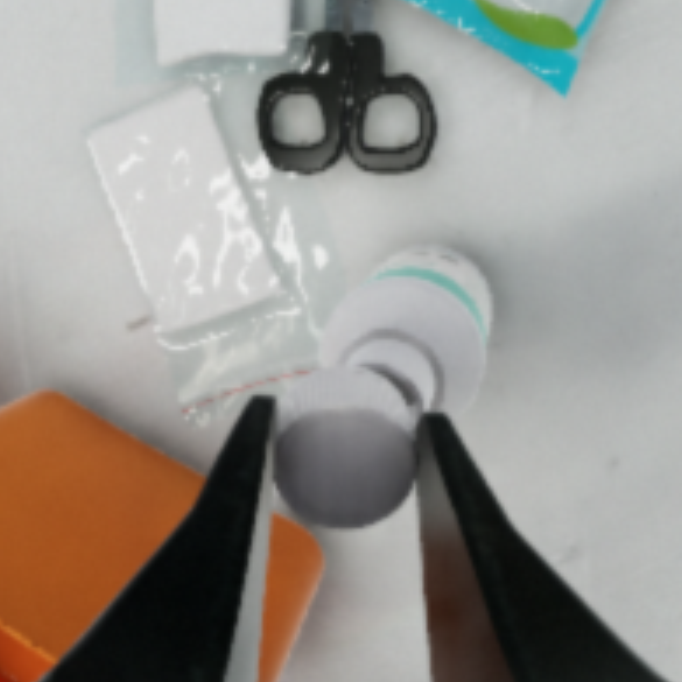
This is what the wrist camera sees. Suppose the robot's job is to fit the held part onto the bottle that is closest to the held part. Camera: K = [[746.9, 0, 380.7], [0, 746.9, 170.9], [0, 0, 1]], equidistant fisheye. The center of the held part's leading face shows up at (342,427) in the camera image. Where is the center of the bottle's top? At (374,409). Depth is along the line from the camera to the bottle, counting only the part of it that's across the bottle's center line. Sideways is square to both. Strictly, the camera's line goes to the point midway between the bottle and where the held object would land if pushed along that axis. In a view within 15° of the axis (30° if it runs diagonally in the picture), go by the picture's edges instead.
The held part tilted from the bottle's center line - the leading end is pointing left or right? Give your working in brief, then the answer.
Leading end at (342,427)
20 mm back along its center line: (345,470)
If it were straight, that would be at (317,468)
The difference has a component of 24.7 px right
At about 5.44 px/mm, that's 24.7 / 5.44 = 4.5 mm
Its rear end leans asin(4.5 / 20) = 13° that way, so its leading end points left
Answer: left
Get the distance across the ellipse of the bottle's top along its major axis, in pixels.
100 px
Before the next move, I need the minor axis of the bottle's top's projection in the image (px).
89 px
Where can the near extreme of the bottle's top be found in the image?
(397,368)
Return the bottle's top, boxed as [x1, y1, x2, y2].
[325, 362, 425, 454]
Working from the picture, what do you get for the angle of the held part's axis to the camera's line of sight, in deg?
24°
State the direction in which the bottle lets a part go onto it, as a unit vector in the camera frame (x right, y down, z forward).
[0.18, -0.07, 0.98]
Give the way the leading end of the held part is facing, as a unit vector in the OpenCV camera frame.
[-0.07, -0.07, 1.00]
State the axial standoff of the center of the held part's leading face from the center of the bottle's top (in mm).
14.9 mm
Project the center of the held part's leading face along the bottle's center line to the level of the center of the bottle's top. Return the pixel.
(358,402)
